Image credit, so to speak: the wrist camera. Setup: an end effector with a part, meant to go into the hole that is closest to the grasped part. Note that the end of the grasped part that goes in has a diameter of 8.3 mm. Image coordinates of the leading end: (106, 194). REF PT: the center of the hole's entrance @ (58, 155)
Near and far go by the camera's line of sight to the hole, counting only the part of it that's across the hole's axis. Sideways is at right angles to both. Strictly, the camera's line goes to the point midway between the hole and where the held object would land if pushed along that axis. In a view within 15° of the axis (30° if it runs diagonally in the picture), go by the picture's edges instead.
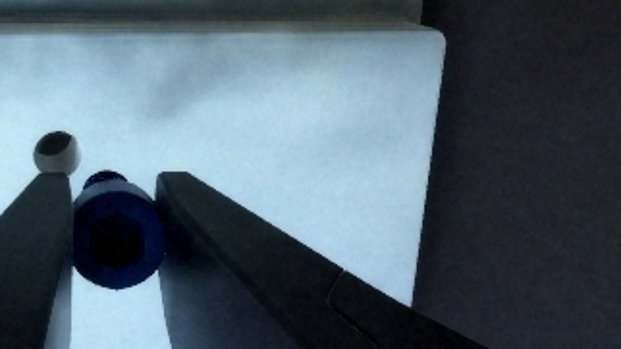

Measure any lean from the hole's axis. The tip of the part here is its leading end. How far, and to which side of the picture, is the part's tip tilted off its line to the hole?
4° to the right
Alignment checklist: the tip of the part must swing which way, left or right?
left
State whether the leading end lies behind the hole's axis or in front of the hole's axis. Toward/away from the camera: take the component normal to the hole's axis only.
behind
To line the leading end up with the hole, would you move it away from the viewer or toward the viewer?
toward
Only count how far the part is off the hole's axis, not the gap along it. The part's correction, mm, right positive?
-4.8 mm
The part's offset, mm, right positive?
4.8 mm
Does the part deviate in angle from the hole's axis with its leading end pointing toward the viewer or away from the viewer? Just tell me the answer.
away
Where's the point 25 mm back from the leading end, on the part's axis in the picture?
(115, 234)
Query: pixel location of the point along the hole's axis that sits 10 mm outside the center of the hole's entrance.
(64, 172)
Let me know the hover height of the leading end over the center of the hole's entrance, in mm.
20.7 mm
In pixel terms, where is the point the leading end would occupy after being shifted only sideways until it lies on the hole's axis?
(73, 193)
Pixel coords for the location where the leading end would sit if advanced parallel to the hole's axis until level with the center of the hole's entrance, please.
(87, 156)
